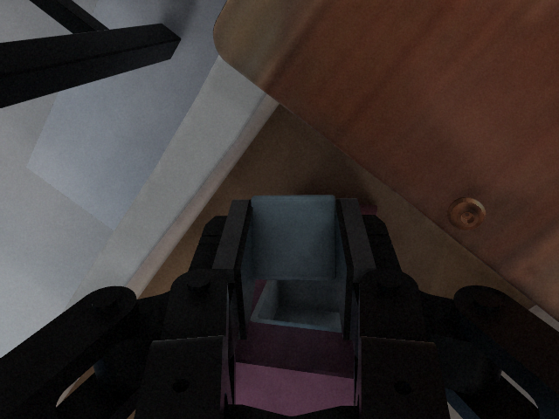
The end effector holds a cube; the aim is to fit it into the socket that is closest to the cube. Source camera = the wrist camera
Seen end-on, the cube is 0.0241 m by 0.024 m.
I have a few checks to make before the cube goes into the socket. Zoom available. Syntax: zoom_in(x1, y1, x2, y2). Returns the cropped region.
zoom_in(180, 130, 410, 360)
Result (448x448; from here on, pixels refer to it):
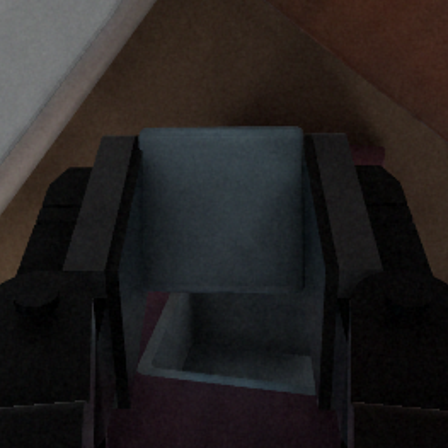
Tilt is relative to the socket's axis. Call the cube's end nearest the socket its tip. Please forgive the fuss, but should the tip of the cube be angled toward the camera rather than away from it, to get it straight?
No
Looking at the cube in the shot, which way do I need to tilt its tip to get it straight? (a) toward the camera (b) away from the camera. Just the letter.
b
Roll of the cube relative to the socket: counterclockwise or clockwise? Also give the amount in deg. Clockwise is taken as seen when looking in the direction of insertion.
counterclockwise, 7.2°
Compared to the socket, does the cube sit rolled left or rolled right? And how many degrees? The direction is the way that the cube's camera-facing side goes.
right, 7.2°
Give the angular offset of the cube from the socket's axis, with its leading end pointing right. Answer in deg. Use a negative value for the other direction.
-0.7
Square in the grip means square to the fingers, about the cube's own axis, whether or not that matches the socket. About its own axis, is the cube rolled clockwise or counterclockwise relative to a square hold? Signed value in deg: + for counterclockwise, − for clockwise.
-3.9
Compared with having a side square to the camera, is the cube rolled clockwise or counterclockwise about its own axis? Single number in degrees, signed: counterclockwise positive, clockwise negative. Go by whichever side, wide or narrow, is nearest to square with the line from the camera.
-4.4
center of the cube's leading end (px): (227, 280)
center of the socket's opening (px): (246, 326)
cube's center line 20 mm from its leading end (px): (226, 153)
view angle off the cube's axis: 80.5°
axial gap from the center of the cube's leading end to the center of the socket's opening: 8.4 mm
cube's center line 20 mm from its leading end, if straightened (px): (224, 166)
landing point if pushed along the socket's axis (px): (228, 324)
